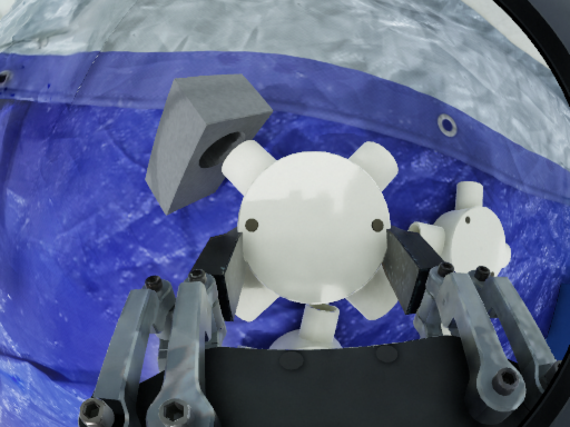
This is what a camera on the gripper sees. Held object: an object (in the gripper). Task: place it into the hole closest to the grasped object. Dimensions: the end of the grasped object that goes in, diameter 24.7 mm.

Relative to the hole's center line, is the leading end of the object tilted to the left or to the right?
Left

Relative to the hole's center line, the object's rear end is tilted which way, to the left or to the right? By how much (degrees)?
Right, 8°

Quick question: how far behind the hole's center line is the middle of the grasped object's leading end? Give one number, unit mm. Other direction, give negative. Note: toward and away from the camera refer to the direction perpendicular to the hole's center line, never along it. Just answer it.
1.6

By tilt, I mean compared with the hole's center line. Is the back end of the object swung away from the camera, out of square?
No

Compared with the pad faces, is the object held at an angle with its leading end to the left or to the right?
Left
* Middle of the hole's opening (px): x=222, y=150
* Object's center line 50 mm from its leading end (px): x=305, y=223
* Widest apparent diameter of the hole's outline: 55 px
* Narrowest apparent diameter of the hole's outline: 21 px
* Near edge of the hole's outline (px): x=215, y=141
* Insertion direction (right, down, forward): [-0.59, -0.81, 0.05]
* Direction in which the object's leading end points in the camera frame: [-0.70, -0.70, 0.12]
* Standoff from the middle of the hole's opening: 8.1 mm
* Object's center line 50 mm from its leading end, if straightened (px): x=294, y=232
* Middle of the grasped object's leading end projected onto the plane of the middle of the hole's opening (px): x=230, y=145
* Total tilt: 10°
